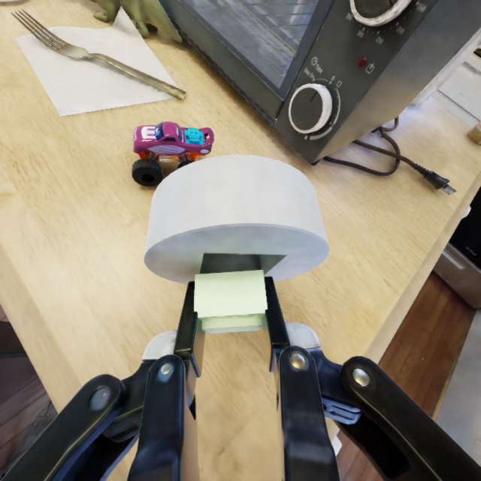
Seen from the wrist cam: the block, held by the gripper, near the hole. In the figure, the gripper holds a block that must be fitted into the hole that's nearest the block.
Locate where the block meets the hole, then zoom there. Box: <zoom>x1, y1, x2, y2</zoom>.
<zoom>180, 160, 370, 350</zoom>
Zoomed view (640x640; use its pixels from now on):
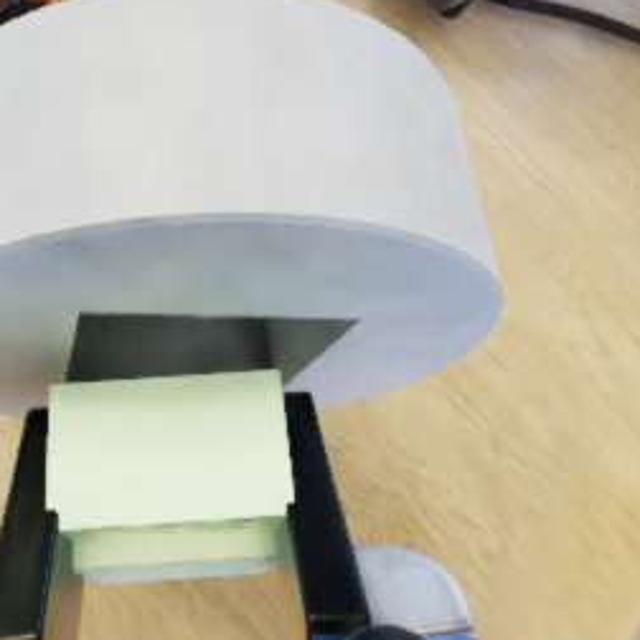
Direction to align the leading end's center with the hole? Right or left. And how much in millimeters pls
4.0 mm right
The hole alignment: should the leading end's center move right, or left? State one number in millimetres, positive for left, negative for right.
-4.0
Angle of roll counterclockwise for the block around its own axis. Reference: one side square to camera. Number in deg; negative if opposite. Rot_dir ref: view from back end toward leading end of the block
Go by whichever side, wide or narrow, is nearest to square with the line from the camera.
+3
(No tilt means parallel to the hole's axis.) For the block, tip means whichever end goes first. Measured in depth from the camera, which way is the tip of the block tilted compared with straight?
Away from the camera
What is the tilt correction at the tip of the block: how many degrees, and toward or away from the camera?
2° toward the camera
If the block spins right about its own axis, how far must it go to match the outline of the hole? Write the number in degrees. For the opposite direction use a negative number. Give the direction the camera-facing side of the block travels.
+14
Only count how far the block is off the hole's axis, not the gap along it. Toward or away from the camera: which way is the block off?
Away from the camera
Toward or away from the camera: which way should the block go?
Toward the camera
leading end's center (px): (172, 408)
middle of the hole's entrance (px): (195, 360)
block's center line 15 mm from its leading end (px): (176, 507)
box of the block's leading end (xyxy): [49, 368, 280, 439]
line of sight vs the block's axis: 74°
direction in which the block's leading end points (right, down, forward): [-0.06, -0.89, 0.45]
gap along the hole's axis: 4.8 mm
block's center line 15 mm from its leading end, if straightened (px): (176, 508)
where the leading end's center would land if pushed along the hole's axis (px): (170, 378)
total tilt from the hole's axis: 2°
